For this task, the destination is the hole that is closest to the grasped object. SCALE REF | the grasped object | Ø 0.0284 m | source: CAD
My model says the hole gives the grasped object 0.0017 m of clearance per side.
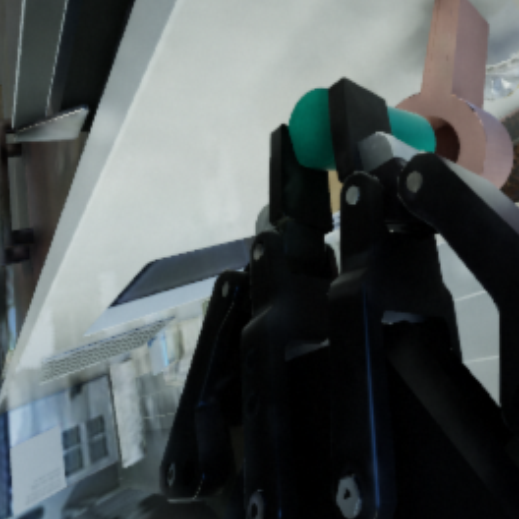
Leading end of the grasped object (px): (408, 144)
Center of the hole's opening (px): (428, 147)
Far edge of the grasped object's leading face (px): (382, 139)
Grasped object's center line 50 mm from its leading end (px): (335, 131)
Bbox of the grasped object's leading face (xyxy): [382, 113, 436, 175]
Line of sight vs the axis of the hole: 22°

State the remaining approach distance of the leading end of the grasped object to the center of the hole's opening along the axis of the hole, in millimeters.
Unclear at this size: roughly 19 to 41 mm. A closer look would settle it.
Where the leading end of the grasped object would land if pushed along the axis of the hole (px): (429, 148)
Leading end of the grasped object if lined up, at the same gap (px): (407, 143)

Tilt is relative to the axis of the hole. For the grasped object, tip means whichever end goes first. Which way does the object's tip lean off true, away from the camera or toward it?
Toward

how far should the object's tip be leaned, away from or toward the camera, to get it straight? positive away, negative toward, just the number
+7°
